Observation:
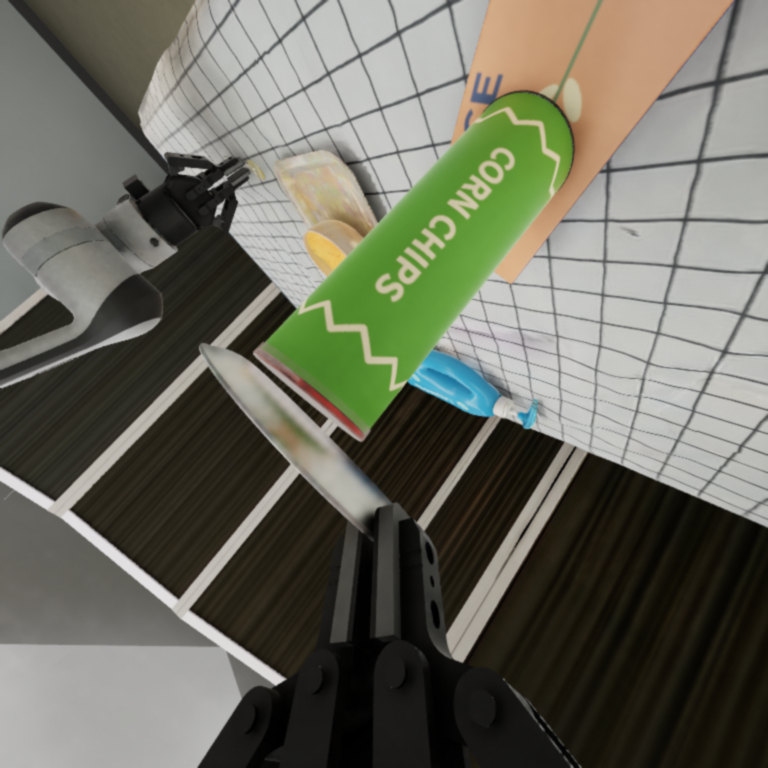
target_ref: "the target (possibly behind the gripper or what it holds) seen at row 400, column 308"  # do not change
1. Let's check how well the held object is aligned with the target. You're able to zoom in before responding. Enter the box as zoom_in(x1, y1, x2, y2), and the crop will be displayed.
zoom_in(160, 250, 490, 580)
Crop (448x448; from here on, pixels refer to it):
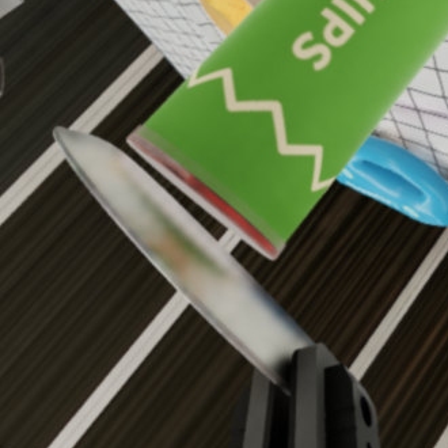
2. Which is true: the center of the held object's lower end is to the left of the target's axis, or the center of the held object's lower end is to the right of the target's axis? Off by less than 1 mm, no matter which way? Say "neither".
Right
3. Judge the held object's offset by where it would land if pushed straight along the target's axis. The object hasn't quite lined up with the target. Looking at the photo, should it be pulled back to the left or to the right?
It should be pulled back to the left.
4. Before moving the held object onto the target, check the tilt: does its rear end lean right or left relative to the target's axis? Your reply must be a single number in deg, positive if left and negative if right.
6
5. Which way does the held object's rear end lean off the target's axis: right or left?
Left
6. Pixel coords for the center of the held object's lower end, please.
(224,252)
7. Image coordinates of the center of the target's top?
(201,203)
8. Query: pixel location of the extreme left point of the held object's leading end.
(114,142)
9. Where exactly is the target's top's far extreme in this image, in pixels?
(202,208)
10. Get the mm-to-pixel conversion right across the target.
2.8
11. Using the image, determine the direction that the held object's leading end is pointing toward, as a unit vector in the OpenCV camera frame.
[0.69, -0.69, 0.21]
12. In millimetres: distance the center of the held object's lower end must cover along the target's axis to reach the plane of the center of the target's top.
8.4 mm
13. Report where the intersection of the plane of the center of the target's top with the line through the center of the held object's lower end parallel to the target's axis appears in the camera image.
(238,234)
